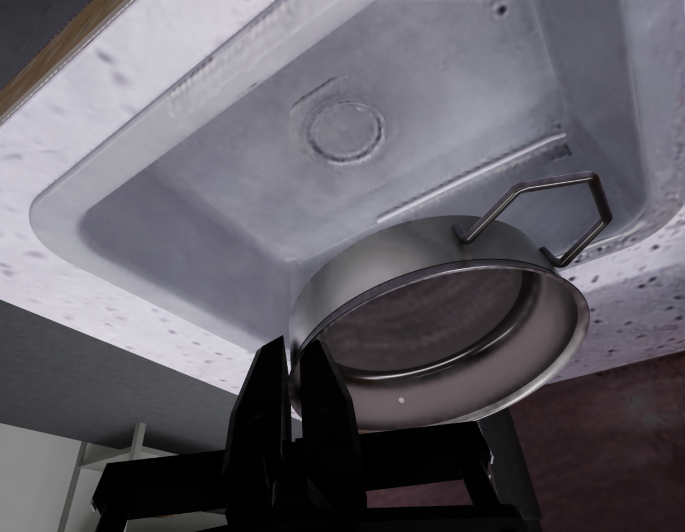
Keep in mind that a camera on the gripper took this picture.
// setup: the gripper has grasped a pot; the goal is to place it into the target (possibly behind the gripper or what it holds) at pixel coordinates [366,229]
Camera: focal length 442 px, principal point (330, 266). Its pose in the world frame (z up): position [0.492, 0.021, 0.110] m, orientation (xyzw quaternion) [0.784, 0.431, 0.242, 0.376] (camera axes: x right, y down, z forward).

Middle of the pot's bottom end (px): (413, 309)
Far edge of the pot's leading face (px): (422, 370)
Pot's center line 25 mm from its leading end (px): (434, 365)
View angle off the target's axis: 48.9°
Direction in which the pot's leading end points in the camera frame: [-0.15, -0.70, 0.70]
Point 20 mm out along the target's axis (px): (371, 265)
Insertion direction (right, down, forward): [-0.06, -0.80, 0.60]
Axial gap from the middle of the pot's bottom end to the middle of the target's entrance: 43.7 mm
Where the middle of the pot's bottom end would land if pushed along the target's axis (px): (396, 223)
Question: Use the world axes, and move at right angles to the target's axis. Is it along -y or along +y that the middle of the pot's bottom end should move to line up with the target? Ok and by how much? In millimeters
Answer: -y, 12.8 mm
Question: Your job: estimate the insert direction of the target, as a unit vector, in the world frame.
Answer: [0.00, 0.00, -1.00]
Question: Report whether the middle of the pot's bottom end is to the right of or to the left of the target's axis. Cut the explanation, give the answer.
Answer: Right
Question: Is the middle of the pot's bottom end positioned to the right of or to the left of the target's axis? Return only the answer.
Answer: Right
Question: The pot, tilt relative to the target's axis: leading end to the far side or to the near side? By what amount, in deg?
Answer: Far side, 6.6°
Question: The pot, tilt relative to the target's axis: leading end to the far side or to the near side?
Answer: Far side
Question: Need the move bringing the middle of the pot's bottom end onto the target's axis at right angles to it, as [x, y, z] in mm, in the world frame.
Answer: [-4.5, -12.8, 0.0]
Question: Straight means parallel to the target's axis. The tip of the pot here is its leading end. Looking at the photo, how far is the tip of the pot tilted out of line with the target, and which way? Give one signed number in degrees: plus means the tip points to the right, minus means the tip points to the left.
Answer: -7.1°
